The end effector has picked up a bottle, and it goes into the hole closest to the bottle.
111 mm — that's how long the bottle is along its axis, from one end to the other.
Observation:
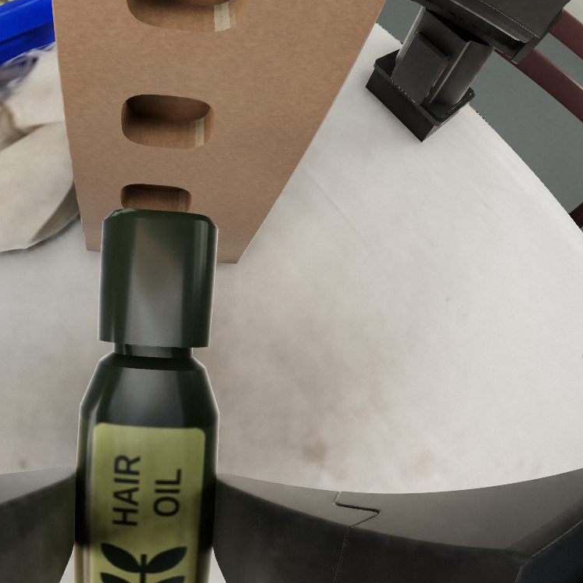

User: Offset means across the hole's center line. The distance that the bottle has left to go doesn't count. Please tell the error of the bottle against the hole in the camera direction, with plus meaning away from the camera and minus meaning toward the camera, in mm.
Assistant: -12.0 mm
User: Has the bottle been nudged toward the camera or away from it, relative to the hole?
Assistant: Toward it
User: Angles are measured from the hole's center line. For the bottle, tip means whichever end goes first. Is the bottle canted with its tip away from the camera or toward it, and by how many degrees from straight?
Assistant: Tip toward the camera, 14.3°
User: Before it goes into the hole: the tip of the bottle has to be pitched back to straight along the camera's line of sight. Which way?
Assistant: Away from the lens
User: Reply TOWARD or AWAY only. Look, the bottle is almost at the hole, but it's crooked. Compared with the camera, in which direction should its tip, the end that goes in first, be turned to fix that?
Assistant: AWAY
